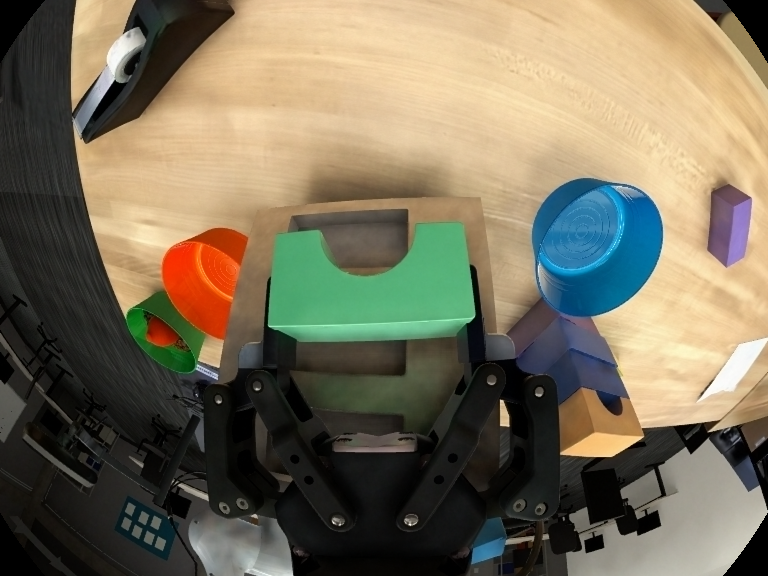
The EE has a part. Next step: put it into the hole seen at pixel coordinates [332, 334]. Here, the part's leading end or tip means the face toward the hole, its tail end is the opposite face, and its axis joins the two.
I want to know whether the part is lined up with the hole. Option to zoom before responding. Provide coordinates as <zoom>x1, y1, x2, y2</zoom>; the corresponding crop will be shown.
<zoom>110, 30, 580, 500</zoom>
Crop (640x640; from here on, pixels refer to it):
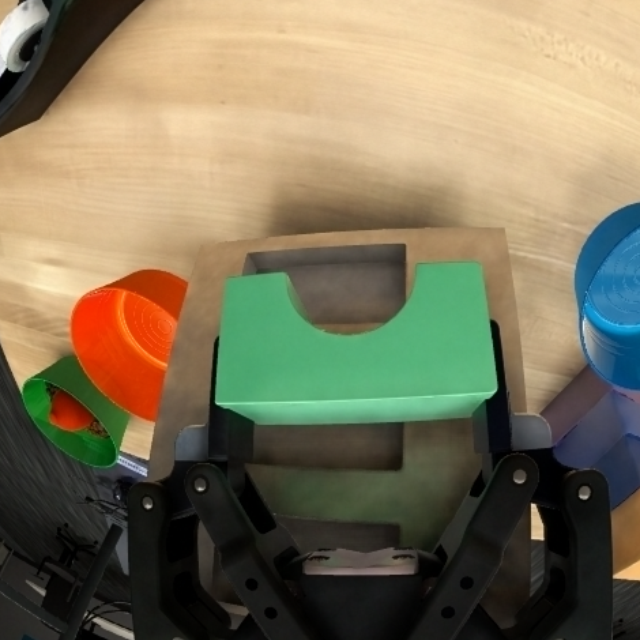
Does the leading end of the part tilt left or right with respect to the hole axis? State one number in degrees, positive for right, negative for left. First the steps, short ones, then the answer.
Leading end at (362, 368)
30 mm back along its center line: (351, 339)
If it were straight, that would be at (346, 329)
The difference has a component of 5.3 px right
At about 3.5 px/mm, that's 5.3 / 3.5 = 1.5 mm
Its tail end leans asin(1.5 / 30) = 3° that way, so its leading end points left
So: -3
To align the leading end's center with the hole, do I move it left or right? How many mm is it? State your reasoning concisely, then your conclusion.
Leading end at (362, 368), hole at (302, 414)
Gap along the axis ≈ 13.6 mm
Pushed straight in, it lands at (367, 381)
Its miss has a component of 64.6 px right
Scale that way ≈ 2.59 px/mm
Offset = 64.6 / 2.59 = 24.9 mm
So: 24.9 mm left
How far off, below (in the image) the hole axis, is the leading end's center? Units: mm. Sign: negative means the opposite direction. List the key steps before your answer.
Leading end at (362, 368), hole at (302, 414)
Gap along the axis ≈ 13.6 mm
Pushed straight in, it lands at (367, 381)
Its miss has a component of 30.9 px up in the image
Scale that way ≈ 2.52 px/mm
Offset = 30.9 / 2.52 = 12.3 mm
So: -12.3
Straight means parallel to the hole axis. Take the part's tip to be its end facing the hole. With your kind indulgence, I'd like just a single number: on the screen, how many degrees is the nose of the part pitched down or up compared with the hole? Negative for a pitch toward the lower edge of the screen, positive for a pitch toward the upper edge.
+6°
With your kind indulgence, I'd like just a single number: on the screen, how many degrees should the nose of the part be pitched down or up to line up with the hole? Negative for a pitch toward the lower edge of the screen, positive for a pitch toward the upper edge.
-6°
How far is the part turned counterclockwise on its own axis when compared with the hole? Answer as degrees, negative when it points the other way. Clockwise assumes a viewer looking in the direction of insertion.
4
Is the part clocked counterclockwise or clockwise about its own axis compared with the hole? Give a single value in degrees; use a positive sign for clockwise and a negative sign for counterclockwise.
-4
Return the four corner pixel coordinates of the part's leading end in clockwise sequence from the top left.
(263, 323), (464, 312), (474, 418), (258, 425)
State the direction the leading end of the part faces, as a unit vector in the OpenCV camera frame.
[0.08, 0.31, 0.95]
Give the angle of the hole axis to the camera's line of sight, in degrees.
23
